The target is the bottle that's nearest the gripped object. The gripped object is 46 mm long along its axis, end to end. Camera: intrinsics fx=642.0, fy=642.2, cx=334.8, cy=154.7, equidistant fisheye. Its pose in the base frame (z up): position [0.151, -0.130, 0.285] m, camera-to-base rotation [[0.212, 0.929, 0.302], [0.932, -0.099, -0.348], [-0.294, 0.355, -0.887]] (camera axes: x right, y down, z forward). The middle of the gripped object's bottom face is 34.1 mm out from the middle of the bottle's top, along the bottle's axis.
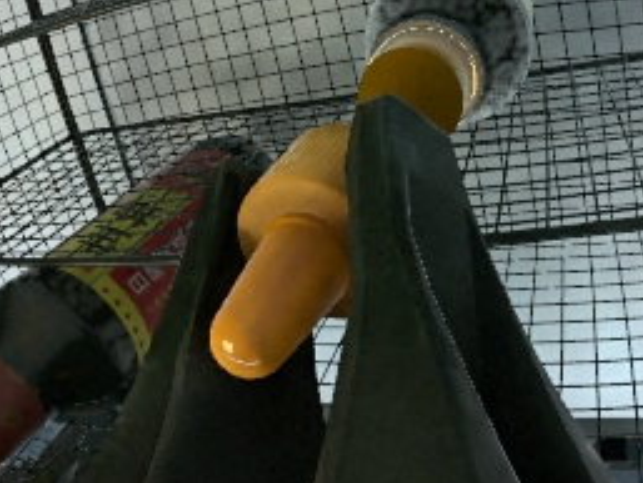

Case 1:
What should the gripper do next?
Tilt the gripped object's back end 6° right and 7° up in the image, pivoting on its leading end. Shift the gripped object 3.9 mm right and 9.5 mm up in the image. Then push it straight on.
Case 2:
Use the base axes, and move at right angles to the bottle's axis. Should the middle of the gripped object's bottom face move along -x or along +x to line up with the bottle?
-x
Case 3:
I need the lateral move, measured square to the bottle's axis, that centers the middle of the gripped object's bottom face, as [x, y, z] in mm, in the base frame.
[-8.4, 5.9, 0.0]
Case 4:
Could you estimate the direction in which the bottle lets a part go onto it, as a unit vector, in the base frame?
[0.00, 0.00, -1.00]
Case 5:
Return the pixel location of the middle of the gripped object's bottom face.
[354, 196]
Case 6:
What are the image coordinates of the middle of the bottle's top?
[409, 100]
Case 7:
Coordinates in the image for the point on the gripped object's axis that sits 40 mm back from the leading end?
[253, 334]
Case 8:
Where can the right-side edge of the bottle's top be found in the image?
[464, 105]
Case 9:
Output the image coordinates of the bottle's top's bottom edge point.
[407, 151]
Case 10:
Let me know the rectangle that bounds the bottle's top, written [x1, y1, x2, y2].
[357, 46, 463, 151]
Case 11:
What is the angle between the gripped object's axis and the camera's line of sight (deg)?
39°
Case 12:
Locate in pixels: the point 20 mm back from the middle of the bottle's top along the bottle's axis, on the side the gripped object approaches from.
[391, 127]
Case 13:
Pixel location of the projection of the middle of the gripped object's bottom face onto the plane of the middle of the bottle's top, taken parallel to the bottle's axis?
[392, 136]
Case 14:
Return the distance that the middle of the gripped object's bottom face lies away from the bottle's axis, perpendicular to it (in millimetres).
10.3 mm
